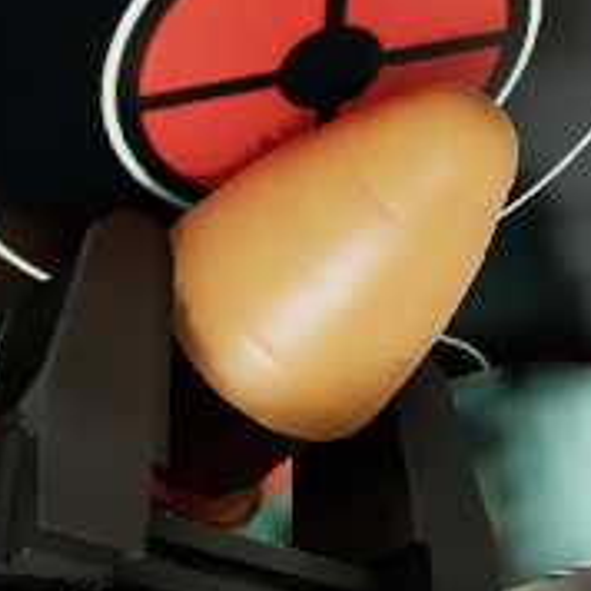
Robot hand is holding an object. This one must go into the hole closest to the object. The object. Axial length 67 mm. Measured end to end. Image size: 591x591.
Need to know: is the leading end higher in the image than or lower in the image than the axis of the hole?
Higher

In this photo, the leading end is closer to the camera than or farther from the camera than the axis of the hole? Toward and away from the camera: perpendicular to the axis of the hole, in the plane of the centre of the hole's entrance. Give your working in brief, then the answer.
Leading end at (184, 405), hole at (179, 426)
Gap along the axis ≈ 4.7 mm
Pushed straight in, it lands at (165, 420)
Its miss has a component of 7.4 px closer to the camera
Scale that way ≈ 3.81 px/mm
Offset = 7.4 / 3.81 = 1.9 mm
Answer: Closer

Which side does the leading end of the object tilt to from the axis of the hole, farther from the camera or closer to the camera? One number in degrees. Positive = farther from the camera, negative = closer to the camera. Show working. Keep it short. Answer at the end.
Leading end at (184, 405)
50 mm back along its center line: (405, 197)
If it were straight, that would be at (433, 200)
The difference has a component of 15.5 px closer to the camera
At about 2.41 px/mm, that's 15.5 / 2.41 = 6.4 mm
Its tail end leans asin(6.4 / 50) = 7° that way, so its leading end points farther from the camera
Answer: 7
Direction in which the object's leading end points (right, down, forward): [-0.56, 0.63, 0.53]
